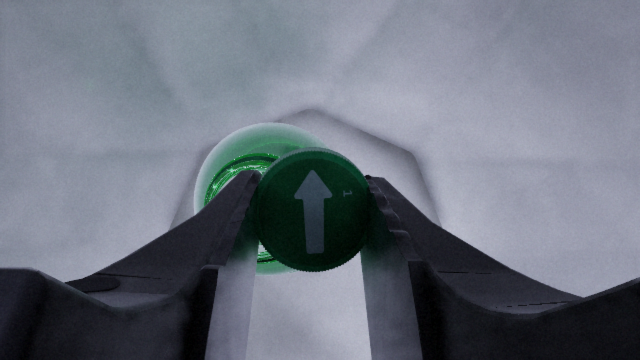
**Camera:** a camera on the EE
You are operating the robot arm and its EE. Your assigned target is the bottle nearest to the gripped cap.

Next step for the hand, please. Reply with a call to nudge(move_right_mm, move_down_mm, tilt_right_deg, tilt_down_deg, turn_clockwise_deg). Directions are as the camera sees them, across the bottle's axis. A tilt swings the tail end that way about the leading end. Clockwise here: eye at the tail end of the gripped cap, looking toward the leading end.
nudge(-15.4, 2.1, -1, -6, 0)
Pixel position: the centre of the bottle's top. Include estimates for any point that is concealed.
(254, 211)
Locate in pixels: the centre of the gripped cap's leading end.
(312, 204)
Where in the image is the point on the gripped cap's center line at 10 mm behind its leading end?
(313, 211)
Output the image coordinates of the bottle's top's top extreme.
(254, 164)
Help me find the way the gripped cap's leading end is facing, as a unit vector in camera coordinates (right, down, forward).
[-0.03, -0.11, 0.99]
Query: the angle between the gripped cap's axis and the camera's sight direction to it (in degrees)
9°
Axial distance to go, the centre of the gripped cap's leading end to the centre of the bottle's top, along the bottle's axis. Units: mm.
Hard to tell from nearly end-on: roughly 0 to 13 mm. A look from the side would help.
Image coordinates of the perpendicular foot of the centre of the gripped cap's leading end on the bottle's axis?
(253, 212)
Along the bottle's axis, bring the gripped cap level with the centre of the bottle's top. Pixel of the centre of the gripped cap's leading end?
(312, 203)
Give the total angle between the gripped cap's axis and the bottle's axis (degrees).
6°
